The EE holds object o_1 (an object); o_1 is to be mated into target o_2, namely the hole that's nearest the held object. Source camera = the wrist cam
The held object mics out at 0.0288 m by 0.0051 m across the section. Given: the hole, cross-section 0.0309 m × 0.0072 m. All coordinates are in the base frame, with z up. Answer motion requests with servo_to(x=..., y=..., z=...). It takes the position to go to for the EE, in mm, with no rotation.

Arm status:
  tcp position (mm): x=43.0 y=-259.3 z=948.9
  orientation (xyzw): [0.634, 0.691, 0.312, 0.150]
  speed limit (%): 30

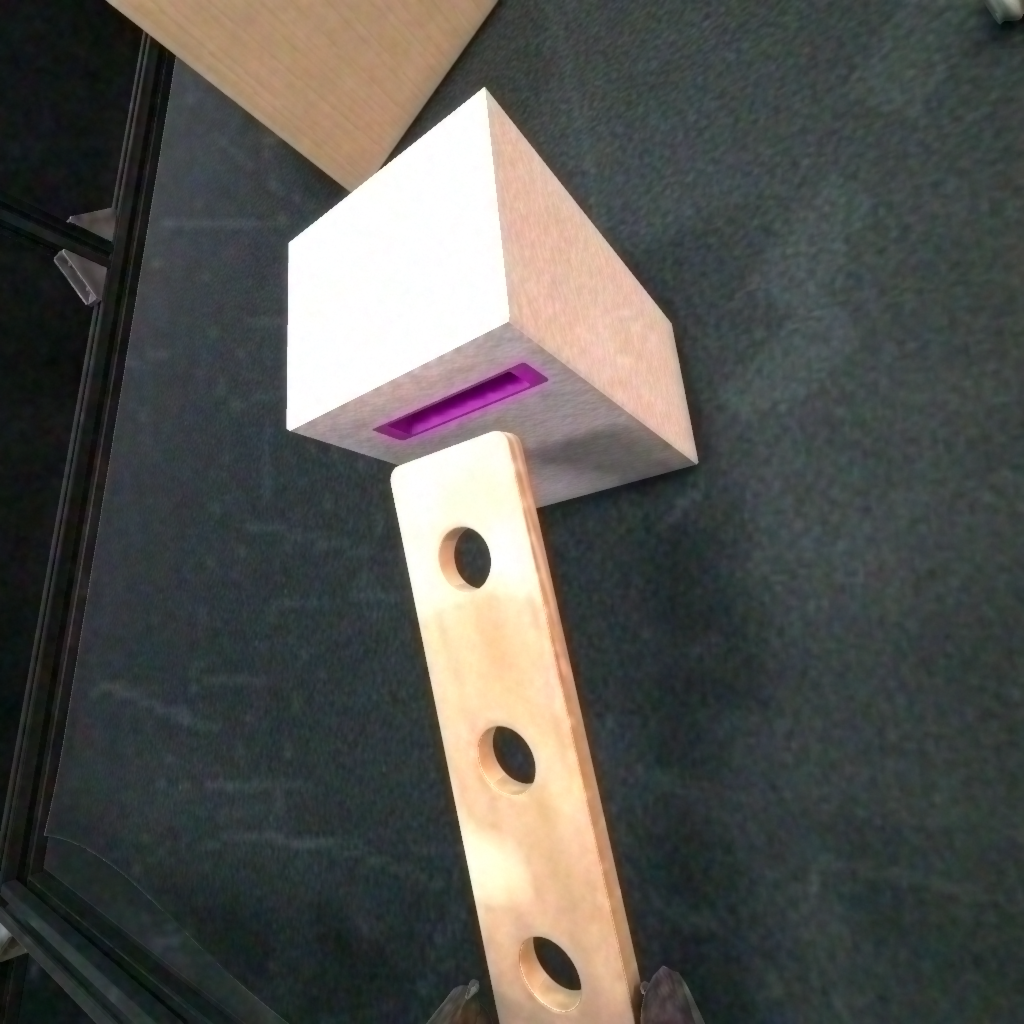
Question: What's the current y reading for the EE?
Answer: -259.3 mm
